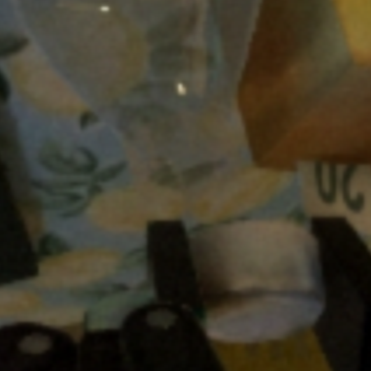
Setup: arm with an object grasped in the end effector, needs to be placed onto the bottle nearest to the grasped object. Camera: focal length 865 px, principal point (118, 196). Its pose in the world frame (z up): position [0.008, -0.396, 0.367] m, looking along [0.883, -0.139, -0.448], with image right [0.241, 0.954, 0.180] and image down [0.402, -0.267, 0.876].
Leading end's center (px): (246, 251)
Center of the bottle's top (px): (189, 179)
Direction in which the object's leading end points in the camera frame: [-0.03, -0.87, 0.50]
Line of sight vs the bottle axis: 63.4°
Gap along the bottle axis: 18 mm
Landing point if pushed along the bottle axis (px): (224, 171)
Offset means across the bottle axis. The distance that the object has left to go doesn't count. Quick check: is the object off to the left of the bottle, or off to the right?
It's off to the right.
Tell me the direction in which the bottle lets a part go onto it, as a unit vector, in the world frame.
[0.00, 0.00, -1.00]
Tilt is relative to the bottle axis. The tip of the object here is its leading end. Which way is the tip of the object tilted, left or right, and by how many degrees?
Right, 7.9 degrees
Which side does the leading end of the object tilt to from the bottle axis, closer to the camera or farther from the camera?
Farther
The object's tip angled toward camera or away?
away
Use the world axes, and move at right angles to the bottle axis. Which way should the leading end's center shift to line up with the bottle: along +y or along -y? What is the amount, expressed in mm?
-y, 7 mm
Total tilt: 9.2°
